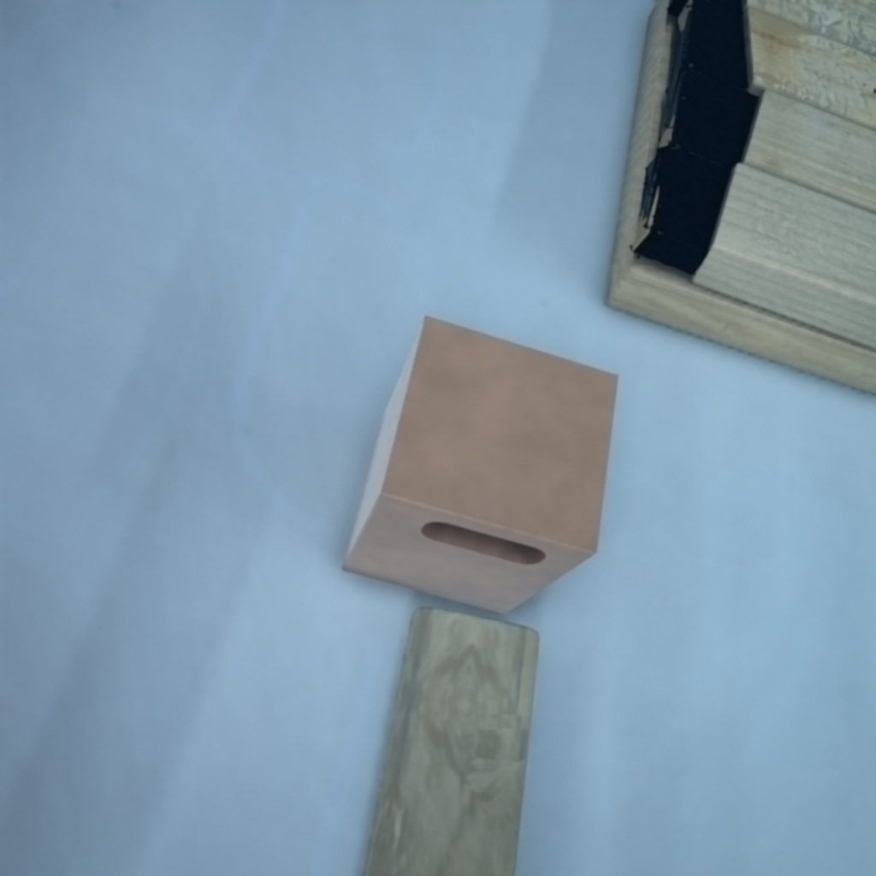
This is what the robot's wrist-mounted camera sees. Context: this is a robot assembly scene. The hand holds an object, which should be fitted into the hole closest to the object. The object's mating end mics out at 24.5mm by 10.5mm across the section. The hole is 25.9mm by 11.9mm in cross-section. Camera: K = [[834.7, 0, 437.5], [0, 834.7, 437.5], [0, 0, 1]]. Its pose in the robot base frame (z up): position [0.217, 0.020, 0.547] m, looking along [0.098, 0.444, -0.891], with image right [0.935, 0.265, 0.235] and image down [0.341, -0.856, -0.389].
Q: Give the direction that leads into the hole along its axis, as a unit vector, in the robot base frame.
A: [-0.07, 1.00, 0.00]
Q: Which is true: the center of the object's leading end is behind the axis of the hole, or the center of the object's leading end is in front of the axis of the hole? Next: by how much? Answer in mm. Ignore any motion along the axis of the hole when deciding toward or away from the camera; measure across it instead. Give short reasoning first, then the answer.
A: Leading end at [475, 622], hole at [483, 543]
Gap along the axis ≈ 17.6 mm
Pushed straight in, it lands at [491, 536]
Its miss has a component of 9.3 px toward the viewer
Scale that way ≈ 1.68 px/mm
Offset = 9.3 / 1.68 = 5.5 mm
So: 5.5 mm in front
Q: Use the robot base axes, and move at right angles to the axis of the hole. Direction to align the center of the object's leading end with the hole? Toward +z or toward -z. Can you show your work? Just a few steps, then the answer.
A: Move to the right ≈ -1.4 mm, along [0.97, 0.07, 0.23]
Move away from the viewer ≈ 5.6 mm, along [0.23, 0.02, -0.97]
z: -1.4 × 0.23 + 5.6 × -0.97 = -5.8 mm
So: -z
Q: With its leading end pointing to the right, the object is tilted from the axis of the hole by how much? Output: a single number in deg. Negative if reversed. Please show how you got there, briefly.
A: Leading end at [475, 622]
30 mm back along its center line: [450, 790]
If it were straight, that would be at [444, 790]
The difference has a component of 5.6 px to the right
At about 5.82 px/mm, that's 5.6 / 5.82 = 1.0 mm
Its tail end leans asin(1.0 / 30) = 2° that way, so its leading end points to the left
So: -2
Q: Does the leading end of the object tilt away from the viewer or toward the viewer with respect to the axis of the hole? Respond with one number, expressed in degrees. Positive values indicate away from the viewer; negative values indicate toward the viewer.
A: 4
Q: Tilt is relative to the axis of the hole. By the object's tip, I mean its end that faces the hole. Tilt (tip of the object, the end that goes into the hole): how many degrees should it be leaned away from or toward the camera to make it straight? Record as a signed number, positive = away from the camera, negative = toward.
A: -4°
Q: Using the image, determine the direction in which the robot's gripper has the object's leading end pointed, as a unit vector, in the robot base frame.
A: [-0.08, 0.99, -0.08]
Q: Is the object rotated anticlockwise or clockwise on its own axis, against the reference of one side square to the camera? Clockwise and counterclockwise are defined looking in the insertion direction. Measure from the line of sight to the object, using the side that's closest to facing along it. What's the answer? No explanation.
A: clockwise
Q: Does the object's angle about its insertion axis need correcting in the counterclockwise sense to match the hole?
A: No.
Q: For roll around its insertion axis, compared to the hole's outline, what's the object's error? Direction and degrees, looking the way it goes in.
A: Counterclockwise 6°
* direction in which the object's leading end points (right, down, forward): [0.17, -0.85, 0.50]
